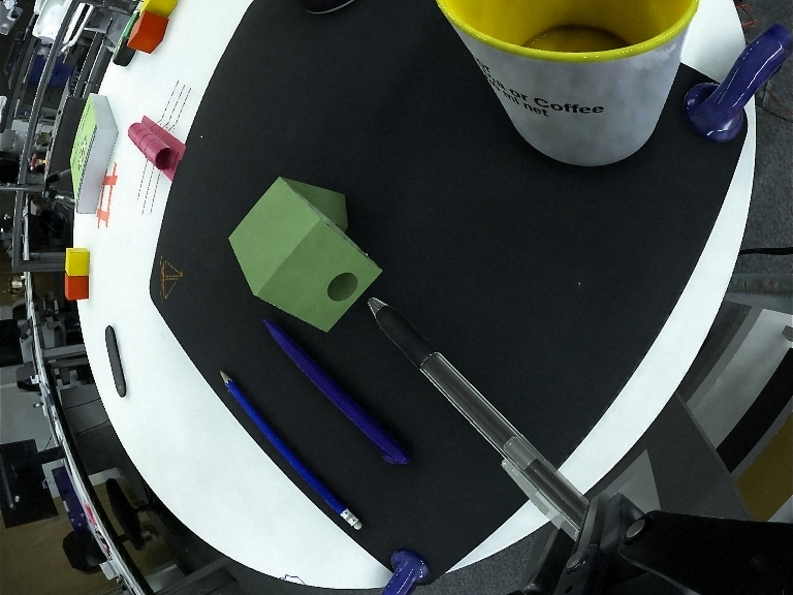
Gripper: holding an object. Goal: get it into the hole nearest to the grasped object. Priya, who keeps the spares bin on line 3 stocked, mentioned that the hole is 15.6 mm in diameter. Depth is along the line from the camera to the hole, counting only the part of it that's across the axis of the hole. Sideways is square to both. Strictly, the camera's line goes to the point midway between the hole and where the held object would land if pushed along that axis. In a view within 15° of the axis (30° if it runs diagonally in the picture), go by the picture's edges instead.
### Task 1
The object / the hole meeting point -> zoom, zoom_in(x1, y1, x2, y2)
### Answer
zoom_in(310, 220, 460, 370)
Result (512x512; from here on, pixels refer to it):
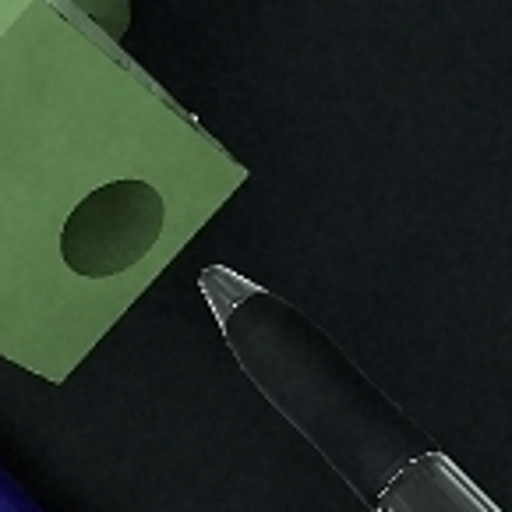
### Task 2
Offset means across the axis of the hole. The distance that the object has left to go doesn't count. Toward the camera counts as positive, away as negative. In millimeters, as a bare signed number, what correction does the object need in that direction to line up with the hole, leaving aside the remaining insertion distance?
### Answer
4
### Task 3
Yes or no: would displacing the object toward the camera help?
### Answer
Yes
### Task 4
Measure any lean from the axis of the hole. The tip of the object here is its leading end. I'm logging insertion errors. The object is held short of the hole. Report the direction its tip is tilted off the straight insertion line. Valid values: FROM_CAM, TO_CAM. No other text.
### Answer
TO_CAM
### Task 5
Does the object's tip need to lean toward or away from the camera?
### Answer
It needs to lean away from the camera.
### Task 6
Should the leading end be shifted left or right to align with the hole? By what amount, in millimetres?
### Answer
Left, 6 mm
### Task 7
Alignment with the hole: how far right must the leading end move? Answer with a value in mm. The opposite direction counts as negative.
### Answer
-6
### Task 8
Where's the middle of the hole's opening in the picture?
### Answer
[113, 229]
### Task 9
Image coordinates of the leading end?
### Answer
[209, 274]
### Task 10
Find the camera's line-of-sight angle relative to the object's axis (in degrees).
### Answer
54°
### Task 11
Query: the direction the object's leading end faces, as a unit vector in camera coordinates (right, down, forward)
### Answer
[-0.60, -0.59, 0.55]
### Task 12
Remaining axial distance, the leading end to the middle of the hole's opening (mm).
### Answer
14 mm
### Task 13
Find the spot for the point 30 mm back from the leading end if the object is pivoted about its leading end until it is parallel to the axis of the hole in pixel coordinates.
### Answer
[342, 422]
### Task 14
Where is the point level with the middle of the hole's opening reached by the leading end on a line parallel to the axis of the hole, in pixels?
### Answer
[159, 217]
